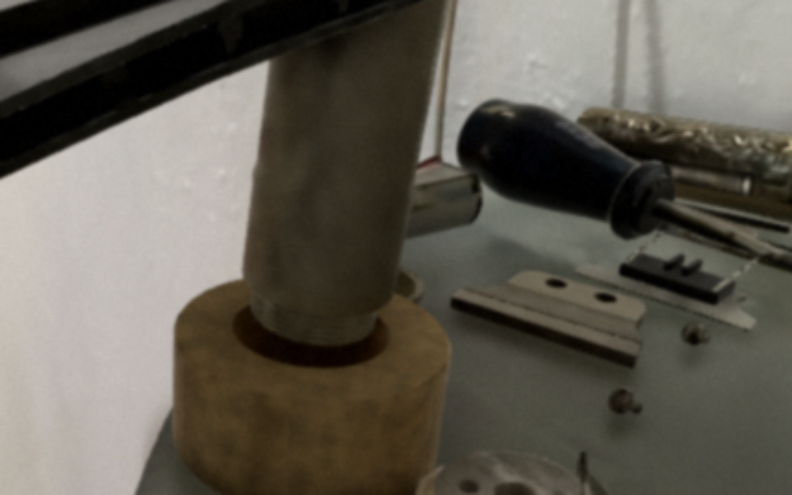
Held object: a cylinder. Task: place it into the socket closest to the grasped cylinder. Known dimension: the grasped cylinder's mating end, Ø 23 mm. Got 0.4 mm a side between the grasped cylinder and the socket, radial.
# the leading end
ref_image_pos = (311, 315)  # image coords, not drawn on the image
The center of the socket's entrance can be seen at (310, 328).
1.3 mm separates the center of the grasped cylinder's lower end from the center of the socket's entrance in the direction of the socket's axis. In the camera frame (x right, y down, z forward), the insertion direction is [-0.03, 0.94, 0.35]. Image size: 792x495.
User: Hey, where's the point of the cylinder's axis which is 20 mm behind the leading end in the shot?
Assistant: (331, 193)
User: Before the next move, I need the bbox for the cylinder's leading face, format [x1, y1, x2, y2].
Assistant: [249, 286, 373, 347]
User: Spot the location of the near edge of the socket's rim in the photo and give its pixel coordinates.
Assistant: (307, 367)
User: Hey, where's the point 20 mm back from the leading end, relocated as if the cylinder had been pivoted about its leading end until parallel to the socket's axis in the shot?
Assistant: (320, 191)
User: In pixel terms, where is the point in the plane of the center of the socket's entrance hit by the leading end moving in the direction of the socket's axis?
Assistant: (311, 322)
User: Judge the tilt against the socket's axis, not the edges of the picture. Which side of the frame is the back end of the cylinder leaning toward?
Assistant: Right
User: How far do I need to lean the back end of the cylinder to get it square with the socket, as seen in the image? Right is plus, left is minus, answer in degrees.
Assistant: -4.3°
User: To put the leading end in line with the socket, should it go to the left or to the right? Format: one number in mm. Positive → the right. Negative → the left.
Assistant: 0.0
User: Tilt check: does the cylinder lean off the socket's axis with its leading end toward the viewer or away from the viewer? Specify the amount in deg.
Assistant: away, 1.4 degrees
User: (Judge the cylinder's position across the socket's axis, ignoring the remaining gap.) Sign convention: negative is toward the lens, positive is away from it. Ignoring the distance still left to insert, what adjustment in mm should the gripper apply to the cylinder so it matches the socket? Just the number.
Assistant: -1.9
